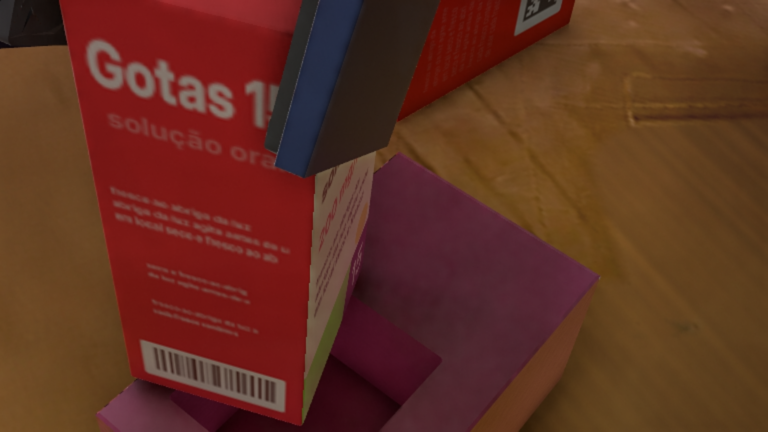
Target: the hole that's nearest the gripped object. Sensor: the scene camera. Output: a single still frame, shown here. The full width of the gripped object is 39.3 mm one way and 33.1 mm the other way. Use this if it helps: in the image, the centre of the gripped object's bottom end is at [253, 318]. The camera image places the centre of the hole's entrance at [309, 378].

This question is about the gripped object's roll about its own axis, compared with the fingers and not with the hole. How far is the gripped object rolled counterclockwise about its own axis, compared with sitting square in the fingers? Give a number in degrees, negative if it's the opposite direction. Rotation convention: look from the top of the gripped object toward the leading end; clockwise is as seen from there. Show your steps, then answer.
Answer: Across its leading end, its midline runs from [173, 295] to [334, 341]
Square in the fingers, that would run from [181, 283] to [327, 354]
So it's rolled about 11° counterclockwise
Answer: 11
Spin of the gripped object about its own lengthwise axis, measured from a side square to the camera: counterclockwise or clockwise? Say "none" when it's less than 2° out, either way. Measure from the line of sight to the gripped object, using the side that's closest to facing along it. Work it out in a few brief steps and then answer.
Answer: Across its leading end, its midline runs from [173, 295] to [334, 341]
Square to the camera, that would run from [166, 320] to [338, 315]
So it's rolled about 21° clockwise
Answer: clockwise
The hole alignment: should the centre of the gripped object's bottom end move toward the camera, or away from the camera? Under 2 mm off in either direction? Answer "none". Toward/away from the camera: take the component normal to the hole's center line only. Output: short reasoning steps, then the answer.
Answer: Leading end at [253, 318], hole at [309, 378]
Gap along the axis ≈ 1.5 mm
Pushed straight in, it lands at [253, 322]
Its miss has a component of 58.1 px away from the camera
Scale that way ≈ 4.44 px/mm
Offset = 58.1 / 4.44 = 13.1 mm
Answer: toward
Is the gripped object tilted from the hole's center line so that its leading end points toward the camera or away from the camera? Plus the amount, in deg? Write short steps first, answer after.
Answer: If it were straight, the gripped object would be seen about 34° from end-on
It's seen about 35° from end-on
Its top leans 35 - 34 = 1° away from the camera, so its leading end points toward the camera
Answer: toward, 1°
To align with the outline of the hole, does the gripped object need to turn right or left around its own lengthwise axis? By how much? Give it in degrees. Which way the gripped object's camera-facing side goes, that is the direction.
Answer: left, 23°
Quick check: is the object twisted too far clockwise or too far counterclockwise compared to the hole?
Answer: counterclockwise
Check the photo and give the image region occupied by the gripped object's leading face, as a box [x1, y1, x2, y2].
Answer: [129, 223, 362, 428]
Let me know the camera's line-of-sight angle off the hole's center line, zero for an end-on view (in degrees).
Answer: 31°
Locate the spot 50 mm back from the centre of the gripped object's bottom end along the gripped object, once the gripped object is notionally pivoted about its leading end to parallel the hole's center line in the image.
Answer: [240, 135]
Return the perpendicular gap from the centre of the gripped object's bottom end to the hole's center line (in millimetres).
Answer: 16.6 mm
